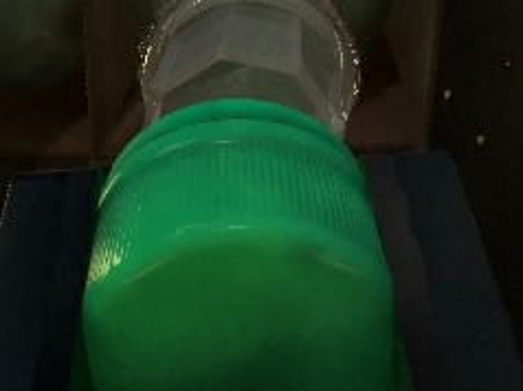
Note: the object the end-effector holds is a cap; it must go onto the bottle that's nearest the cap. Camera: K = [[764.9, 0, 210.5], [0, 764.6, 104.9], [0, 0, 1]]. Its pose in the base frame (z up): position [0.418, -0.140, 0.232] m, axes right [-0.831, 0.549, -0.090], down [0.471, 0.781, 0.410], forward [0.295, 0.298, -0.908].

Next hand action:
Tilt the cap's back end 6° to the left and 4° toward the viewer, pivoting on its leading end. Shift the cap 4 mm toward the viewer. Then slide it straight on.
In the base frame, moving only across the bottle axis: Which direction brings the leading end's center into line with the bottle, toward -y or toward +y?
-y
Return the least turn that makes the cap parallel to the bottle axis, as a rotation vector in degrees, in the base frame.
[7, 2, 0]
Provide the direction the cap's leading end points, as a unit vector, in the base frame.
[0.03, -0.12, -0.99]
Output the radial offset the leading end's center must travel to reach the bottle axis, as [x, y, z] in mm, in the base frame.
[-2.4, -3.5, 0.0]
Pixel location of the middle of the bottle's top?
[239, 143]
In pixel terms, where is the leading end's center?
[234, 213]
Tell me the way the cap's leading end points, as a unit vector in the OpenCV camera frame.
[-0.01, -0.49, 0.87]
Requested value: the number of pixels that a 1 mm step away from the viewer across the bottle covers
8.9
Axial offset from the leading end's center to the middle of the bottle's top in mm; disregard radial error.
6 mm
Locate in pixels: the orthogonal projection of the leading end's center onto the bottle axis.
[235, 174]
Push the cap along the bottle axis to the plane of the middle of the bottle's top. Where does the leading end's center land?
[238, 179]
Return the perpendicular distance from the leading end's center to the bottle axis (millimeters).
4 mm
